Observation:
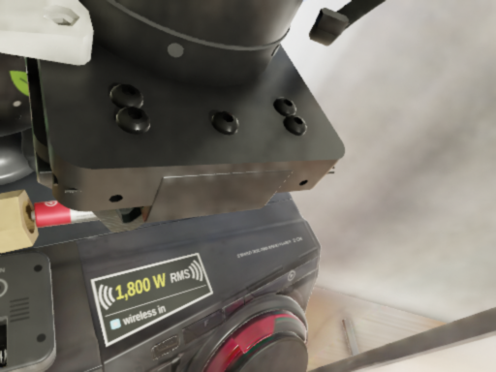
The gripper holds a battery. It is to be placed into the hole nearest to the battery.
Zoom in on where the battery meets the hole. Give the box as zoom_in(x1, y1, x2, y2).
zoom_in(0, 170, 100, 270)
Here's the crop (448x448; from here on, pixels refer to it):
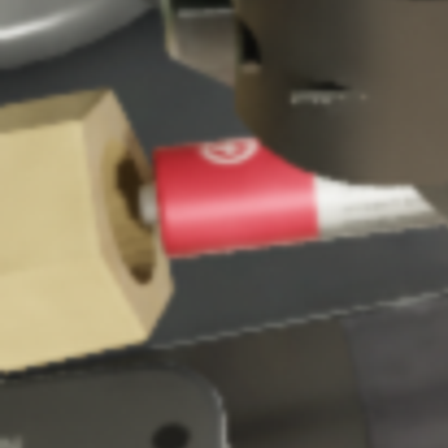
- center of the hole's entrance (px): (129, 211)
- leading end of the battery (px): (140, 205)
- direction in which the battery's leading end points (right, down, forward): [-0.86, 0.09, -0.51]
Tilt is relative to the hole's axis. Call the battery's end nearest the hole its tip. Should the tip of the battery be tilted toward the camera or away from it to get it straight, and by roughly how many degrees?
Away from the camera, 12.3°
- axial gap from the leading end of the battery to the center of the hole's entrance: 0.8 mm
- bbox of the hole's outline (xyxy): [101, 137, 155, 285]
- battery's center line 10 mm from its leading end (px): (266, 191)
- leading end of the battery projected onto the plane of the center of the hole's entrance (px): (130, 207)
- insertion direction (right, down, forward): [-0.93, 0.20, -0.31]
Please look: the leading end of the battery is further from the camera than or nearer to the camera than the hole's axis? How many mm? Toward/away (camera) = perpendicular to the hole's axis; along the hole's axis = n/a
further, 0.6 mm
